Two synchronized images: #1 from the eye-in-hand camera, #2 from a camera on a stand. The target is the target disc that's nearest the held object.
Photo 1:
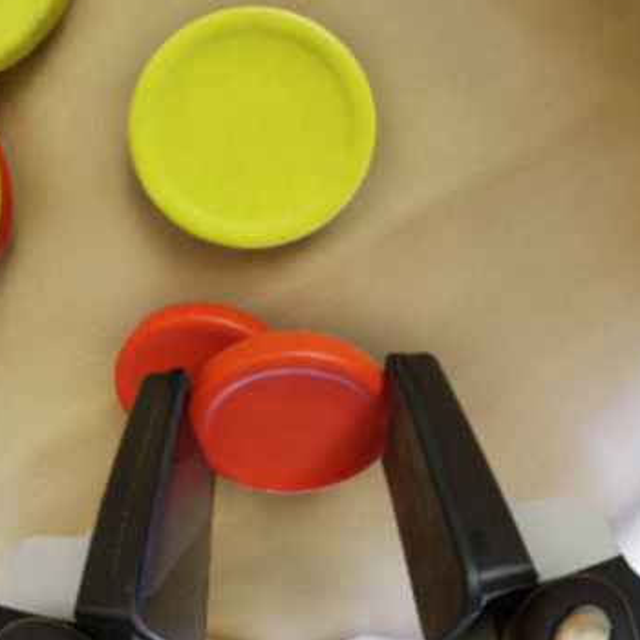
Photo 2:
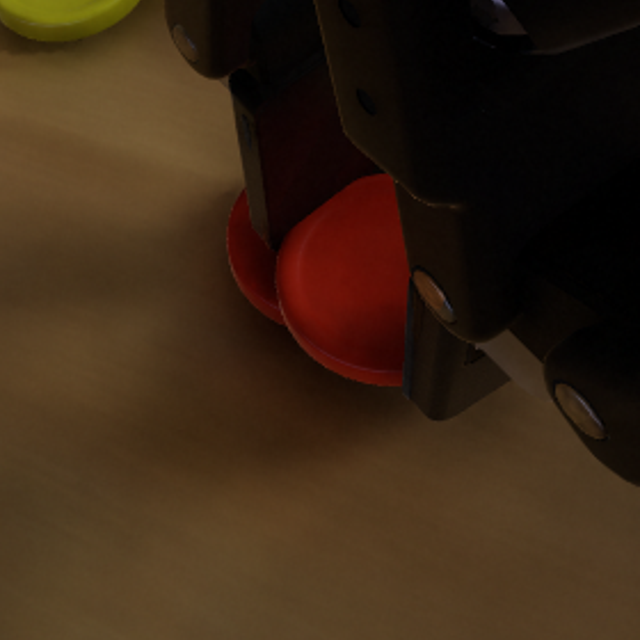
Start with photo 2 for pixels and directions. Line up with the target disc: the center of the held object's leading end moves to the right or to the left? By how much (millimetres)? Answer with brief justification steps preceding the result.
Leading end at (391, 285), target disc at (331, 227)
Gap along the axis ≈ 3.1 mm
Pushed straight on, it lands at (390, 296)
Its miss has a component of 62.0 px to the right
Scale that way ≈ 6.97 px/mm
Offset = 62.0 / 6.97 = 8.9 mm
So: left, 8.9 mm

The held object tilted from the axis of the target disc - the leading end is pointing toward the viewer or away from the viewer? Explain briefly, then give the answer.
If it were straight, the held object would be seen about 29° from end-on
It's seen about 27° from end-on
Its tail end leans 29 - 27 = 2° toward the viewer, so its leading end points away from the viewer
So: away

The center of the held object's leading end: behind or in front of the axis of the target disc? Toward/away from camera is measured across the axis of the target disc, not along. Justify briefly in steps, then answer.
Photo 2: leading end at (391, 285), target disc at (331, 227)
Photo 1: leading end at (291, 410), target disc at (203, 399)
Let g be the gap along the axis, d the offset away from photo 2's camera, and s the offset to the right in photo 2
s ≈ 8.9 mm
In photo 2 it looks -8.4 mm out along the axis: 0.53 g + 0.85 d - 0.04 s = -8.4
In photo 1 it looks -1.2 mm out along the axis: 0.67 g - 0.25 d - 0.69 s = -1.2
Solving: g = 3.1 mm, d = -11.4 mm
So: in front
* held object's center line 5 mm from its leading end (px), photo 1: (292, 434)
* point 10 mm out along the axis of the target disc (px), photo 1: (194, 443)
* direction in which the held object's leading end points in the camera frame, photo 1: [-0.07, -0.49, 0.87]
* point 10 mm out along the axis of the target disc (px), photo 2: (330, 191)
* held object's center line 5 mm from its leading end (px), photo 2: (391, 269)
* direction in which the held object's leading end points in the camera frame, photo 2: [0.26, 0.45, 0.86]
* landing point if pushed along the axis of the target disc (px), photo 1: (290, 397)

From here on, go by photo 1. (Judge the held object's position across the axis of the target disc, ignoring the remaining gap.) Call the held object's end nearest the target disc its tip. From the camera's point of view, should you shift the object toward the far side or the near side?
The far side

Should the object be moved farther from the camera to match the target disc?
Yes
